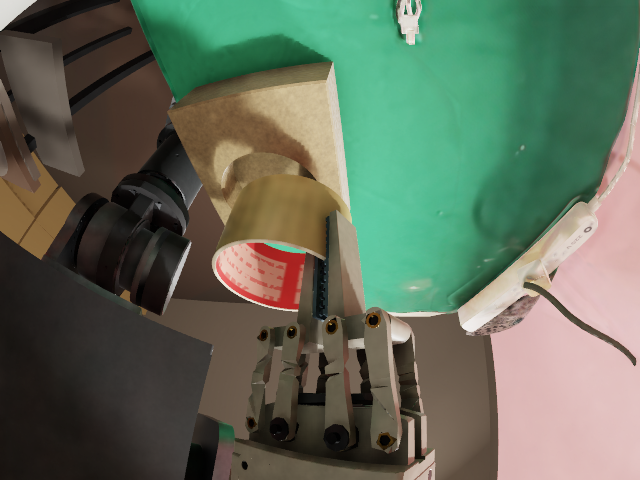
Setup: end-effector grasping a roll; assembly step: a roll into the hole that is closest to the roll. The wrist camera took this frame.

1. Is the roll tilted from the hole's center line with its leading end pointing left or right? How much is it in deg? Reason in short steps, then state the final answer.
Leading end at (292, 220)
30 mm back along its center line: (284, 256)
If it were straight, that would be at (283, 255)
The difference has a component of 0.7 px right
At about 1.62 px/mm, that's 0.7 / 1.62 = 0.4 mm
Its rear end leans asin(0.4 / 30) = 1° that way, so its leading end points left
So: Left, 1°
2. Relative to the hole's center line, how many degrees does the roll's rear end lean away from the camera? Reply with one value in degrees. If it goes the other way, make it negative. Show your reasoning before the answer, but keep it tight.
If it were straight, the roll would be seen about 48° from end-on
It's seen about 49° from end-on
Its rear end leans 49 - 48 = 1° farther from the camera, so its leading end points closer to the camera
So: 1
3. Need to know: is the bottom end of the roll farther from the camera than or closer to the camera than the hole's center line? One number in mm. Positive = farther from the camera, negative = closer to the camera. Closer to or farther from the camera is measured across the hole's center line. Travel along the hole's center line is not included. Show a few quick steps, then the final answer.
Leading end at (292, 220), hole at (270, 196)
Gap along the axis ≈ 31.5 mm
Pushed straight in, it lands at (299, 190)
Its miss has a component of 14.5 px closer to the camera
Scale that way ≈ 0.93 px/mm
Offset = 14.5 / 0.93 = 15.6 mm
So: -15.6
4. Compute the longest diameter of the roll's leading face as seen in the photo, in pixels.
118 px
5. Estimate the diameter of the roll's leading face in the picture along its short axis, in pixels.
78 px
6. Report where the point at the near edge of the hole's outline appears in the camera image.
(281, 155)
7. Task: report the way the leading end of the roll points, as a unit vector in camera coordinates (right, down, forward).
[0.11, -0.78, 0.61]
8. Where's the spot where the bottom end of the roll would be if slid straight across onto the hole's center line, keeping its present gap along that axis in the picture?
(260, 225)
